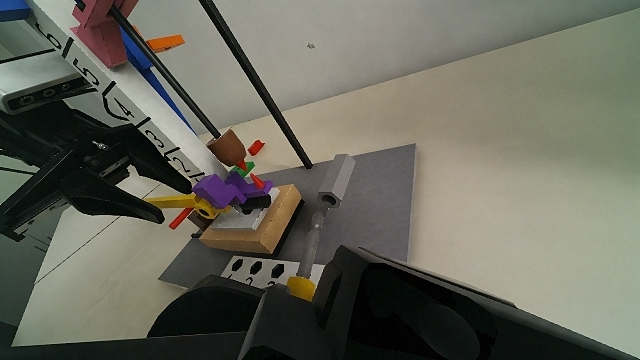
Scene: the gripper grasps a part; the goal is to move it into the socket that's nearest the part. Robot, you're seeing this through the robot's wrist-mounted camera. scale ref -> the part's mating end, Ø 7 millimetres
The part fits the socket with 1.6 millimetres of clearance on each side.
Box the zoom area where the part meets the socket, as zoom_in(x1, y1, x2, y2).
zoom_in(280, 150, 380, 250)
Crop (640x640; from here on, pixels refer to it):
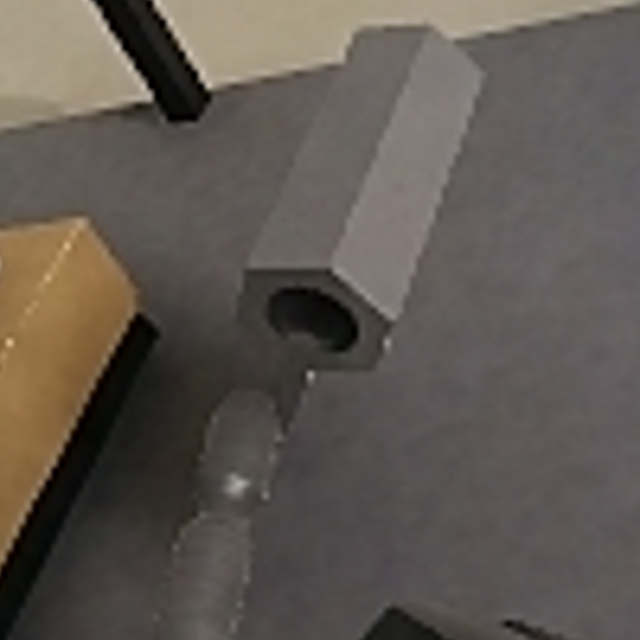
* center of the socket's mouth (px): (311, 321)
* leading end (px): (252, 399)
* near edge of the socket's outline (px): (323, 293)
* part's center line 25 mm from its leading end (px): (196, 620)
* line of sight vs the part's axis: 53.3°
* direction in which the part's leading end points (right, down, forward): [0.20, -0.68, 0.70]
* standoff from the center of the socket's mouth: 9.7 mm
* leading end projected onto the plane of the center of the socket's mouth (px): (283, 328)
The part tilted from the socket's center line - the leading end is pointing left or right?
left
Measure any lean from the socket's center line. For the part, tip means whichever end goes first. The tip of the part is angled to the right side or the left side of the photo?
It is angled to the left side.
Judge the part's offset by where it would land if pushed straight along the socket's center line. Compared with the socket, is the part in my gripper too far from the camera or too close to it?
It's too far from the camera.
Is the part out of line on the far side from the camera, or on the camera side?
On the far side from the camera, 3.2 mm.
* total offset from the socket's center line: 4.0 mm
